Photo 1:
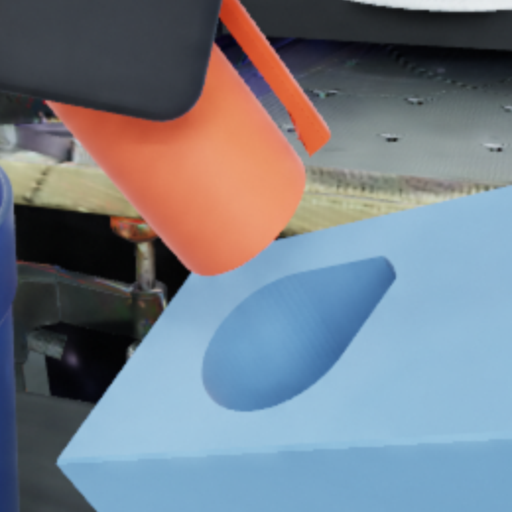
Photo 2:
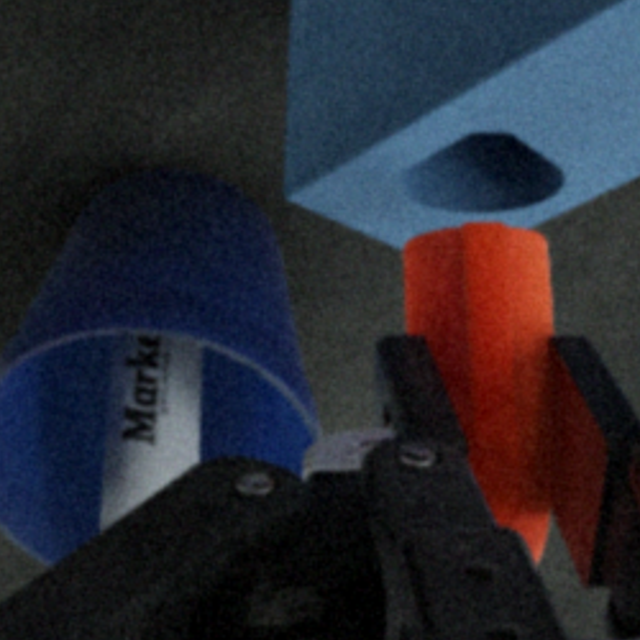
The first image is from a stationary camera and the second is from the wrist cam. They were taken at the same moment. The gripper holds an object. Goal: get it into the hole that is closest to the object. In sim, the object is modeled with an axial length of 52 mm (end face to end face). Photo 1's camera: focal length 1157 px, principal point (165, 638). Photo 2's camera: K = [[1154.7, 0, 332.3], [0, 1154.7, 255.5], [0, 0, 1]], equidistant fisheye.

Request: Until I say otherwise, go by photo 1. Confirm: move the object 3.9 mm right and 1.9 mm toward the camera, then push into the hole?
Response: Not yet. That move goes the wrong way. Tilt the object's tail end 6.9° right, pivoting on its leading end. Move the object 3.9 mm left and 1.9 mm toward the camera. Then guide it straight in.
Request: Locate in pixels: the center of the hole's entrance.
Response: (284, 332)
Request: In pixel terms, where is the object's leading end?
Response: (249, 208)
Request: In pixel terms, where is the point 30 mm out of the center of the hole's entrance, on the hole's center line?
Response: (140, 105)
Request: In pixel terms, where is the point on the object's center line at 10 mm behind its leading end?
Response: (191, 136)
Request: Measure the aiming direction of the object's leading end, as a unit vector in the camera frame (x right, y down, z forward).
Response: [0.64, 0.54, 0.55]
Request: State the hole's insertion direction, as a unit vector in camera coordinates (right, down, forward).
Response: [0.54, 0.61, 0.57]
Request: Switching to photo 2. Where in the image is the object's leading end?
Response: (475, 242)
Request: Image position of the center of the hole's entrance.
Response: (482, 179)
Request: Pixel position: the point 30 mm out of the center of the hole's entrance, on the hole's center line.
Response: (491, 346)
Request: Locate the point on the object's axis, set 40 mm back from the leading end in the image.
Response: (488, 496)
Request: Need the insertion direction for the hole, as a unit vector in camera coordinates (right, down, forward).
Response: [0.01, -0.88, 0.47]
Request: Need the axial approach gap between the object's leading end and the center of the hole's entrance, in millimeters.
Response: 13.9 mm
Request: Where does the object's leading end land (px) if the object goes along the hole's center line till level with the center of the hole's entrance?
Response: (471, 167)
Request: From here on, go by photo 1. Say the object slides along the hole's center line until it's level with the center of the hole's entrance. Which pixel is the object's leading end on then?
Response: (309, 307)
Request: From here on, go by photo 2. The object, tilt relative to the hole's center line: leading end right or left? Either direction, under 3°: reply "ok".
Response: ok
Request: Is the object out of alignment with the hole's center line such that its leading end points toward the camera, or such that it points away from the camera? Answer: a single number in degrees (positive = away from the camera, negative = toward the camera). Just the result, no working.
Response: -6.9
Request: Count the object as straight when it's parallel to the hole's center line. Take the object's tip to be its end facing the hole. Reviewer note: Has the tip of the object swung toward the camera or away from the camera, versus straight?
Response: The tip has swung 6.9° toward the camera.
